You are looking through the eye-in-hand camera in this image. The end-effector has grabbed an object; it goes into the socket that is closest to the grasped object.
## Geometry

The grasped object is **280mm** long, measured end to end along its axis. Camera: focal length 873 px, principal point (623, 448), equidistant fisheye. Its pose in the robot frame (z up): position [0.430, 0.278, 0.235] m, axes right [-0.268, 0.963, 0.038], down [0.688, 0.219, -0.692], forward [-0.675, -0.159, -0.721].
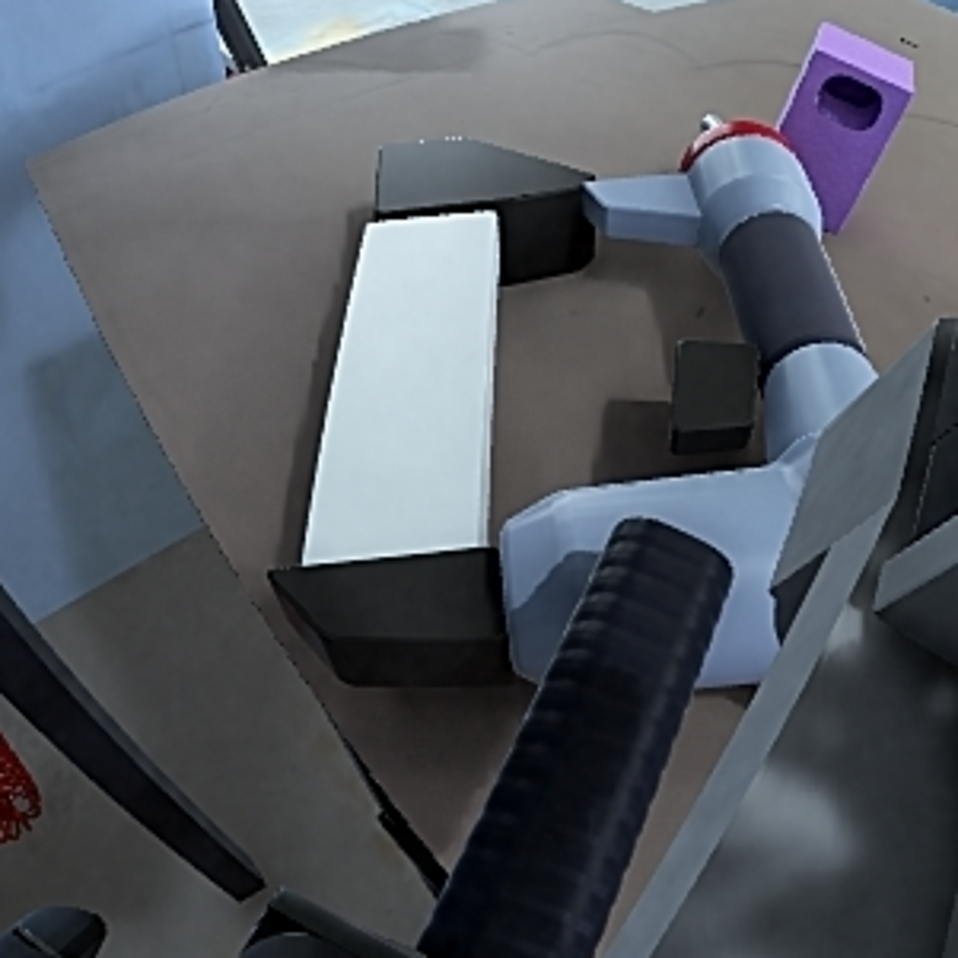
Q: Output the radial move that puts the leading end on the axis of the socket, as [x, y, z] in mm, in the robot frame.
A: [0.0, 21.9, -2.5]
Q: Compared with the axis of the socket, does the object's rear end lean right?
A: no
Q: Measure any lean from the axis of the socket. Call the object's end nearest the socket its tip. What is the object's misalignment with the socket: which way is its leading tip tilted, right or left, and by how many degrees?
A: Right, 3 degrees
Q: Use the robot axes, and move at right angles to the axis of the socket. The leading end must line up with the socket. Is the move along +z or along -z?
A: -z
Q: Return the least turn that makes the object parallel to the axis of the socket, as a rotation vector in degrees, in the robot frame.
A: [0, 4, 3]
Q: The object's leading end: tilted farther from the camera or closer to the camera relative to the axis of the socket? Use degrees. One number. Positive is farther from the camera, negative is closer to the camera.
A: 4
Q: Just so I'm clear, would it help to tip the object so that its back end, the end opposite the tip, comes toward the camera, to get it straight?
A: No
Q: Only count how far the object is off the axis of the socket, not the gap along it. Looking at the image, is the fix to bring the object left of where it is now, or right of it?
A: The fix is to bring it right.
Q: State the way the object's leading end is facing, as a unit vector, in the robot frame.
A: [-1.00, 0.06, -0.07]
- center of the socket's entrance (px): (849, 103)
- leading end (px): (671, 556)
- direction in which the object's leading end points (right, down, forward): [0.32, -0.63, 0.71]
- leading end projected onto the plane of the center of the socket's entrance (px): (805, 89)
